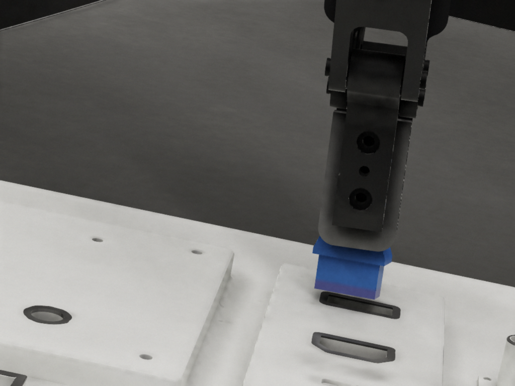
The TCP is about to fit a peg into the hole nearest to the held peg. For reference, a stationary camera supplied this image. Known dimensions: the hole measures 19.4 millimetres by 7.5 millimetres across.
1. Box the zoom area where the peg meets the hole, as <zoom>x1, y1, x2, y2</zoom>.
<zoom>230, 180, 430, 380</zoom>
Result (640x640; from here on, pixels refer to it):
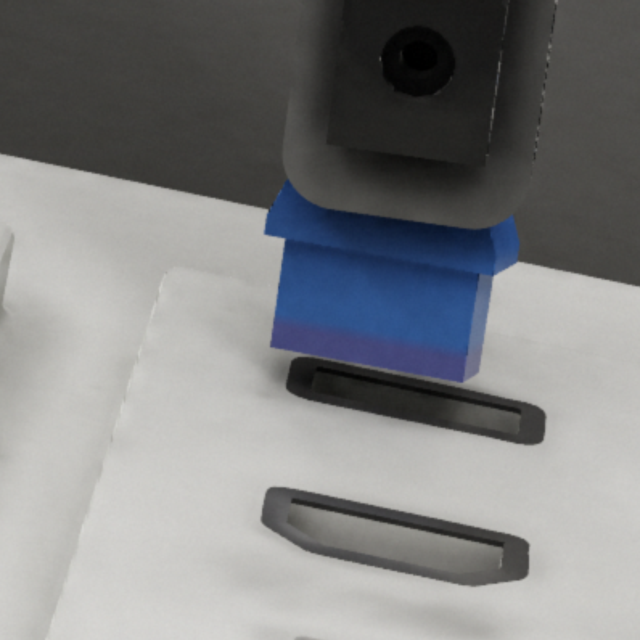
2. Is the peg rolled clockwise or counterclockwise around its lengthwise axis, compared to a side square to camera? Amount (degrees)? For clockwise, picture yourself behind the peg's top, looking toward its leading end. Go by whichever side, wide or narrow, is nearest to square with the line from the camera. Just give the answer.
12° clockwise
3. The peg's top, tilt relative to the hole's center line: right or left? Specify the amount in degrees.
3° left
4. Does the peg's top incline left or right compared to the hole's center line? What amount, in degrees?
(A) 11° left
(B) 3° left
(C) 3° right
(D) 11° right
B
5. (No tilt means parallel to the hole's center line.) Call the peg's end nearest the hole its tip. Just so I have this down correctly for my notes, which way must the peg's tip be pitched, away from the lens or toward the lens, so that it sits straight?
Away
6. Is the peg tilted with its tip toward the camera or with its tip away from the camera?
It's tilted 8° with its tip toward the camera.
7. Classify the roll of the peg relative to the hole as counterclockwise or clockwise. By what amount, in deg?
11° clockwise
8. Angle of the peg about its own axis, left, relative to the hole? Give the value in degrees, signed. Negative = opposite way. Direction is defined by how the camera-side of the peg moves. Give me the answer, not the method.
11
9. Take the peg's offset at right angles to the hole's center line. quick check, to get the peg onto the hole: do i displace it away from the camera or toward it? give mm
away from the camera, 3 mm
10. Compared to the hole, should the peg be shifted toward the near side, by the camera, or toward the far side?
Toward the far side, 3 mm.
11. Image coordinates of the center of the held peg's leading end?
[374, 360]
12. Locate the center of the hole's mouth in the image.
[416, 400]
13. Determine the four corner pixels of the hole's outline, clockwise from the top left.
[315, 365], [522, 408], [519, 435], [309, 391]
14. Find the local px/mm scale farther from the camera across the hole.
3.6
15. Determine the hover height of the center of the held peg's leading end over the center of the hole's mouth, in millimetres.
4
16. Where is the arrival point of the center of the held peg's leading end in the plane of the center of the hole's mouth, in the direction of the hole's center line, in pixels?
[366, 400]
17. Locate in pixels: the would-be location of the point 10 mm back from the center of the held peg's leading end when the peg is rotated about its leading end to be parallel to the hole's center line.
[396, 256]
